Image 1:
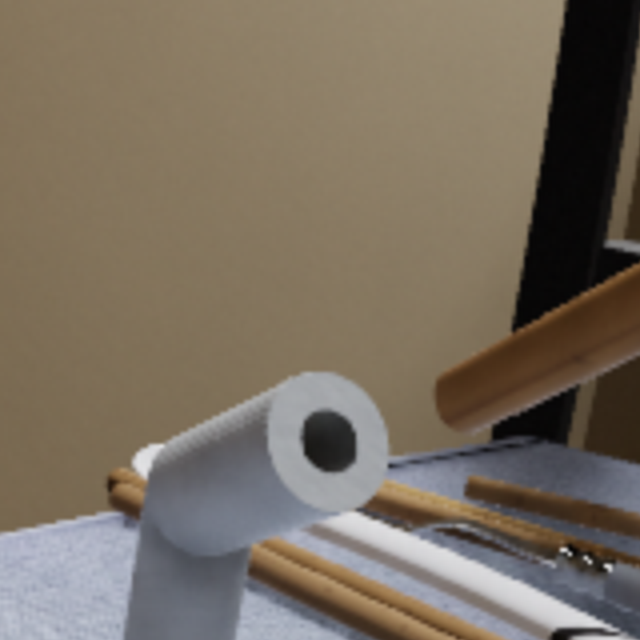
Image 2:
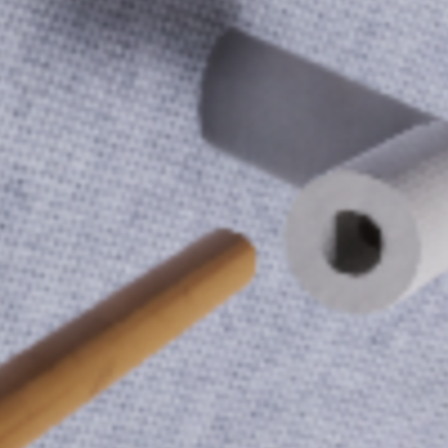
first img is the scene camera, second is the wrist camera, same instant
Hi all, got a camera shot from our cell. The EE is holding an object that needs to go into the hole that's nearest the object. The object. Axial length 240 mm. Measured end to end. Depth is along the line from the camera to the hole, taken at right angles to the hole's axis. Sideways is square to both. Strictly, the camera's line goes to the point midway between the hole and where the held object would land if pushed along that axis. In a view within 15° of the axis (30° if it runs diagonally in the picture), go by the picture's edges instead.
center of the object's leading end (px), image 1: [458, 403]
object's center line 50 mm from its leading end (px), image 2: [25, 397]
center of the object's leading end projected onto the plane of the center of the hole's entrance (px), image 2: [332, 202]
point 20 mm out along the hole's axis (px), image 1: [434, 397]
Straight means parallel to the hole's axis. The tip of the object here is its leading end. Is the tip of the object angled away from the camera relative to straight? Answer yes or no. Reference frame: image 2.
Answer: yes
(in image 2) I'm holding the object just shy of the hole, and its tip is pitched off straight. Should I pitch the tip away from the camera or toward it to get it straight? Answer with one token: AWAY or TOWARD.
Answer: TOWARD
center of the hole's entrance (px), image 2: [351, 243]
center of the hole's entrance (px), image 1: [329, 441]
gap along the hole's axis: 29 mm
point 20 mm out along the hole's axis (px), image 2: [282, 283]
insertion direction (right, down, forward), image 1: [-0.41, 0.22, 0.89]
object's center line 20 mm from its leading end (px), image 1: [597, 331]
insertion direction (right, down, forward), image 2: [0.30, -0.05, 0.95]
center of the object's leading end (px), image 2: [228, 258]
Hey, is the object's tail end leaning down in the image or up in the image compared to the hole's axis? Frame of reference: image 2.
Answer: down
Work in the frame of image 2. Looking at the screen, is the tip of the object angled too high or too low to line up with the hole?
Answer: Too high
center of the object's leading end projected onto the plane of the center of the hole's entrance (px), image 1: [301, 466]
